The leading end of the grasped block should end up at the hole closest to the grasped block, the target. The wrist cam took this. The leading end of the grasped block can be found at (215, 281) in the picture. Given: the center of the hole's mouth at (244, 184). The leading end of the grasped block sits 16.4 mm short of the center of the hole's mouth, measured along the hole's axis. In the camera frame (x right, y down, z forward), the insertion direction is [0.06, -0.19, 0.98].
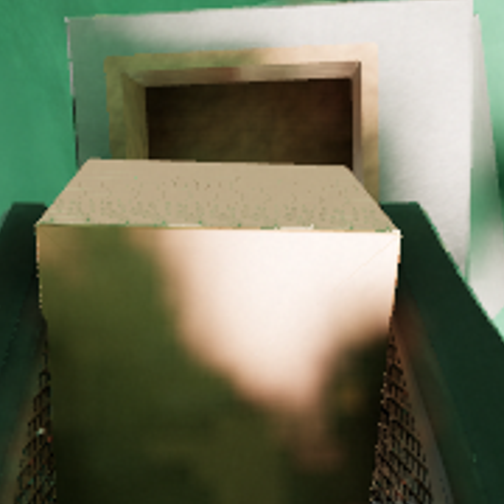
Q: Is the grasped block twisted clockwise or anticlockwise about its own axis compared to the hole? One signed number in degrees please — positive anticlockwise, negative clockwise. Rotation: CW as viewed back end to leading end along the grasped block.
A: -4
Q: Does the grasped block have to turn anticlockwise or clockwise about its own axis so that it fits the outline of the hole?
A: Anticlockwise
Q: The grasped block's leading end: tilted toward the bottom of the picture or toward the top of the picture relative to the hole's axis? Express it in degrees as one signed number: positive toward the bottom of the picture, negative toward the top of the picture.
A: -12
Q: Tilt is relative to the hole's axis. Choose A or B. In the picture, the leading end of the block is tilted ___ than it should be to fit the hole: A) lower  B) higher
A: B
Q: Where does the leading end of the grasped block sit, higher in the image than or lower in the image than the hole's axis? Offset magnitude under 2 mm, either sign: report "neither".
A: Lower
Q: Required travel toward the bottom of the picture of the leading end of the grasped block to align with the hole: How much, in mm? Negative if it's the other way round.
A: -11.8
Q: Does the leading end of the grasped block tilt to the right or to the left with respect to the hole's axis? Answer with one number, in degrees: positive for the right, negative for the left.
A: -5
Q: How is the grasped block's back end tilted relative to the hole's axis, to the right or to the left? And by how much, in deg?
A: 5° right
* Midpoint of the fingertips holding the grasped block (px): (216, 265)
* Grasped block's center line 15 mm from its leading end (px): (216, 326)
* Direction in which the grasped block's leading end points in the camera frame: [-0.04, -0.39, 0.92]
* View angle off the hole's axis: 3°
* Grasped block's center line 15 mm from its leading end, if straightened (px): (202, 298)
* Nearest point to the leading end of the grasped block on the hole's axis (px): (236, 185)
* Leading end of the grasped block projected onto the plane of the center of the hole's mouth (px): (226, 266)
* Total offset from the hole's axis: 12.0 mm
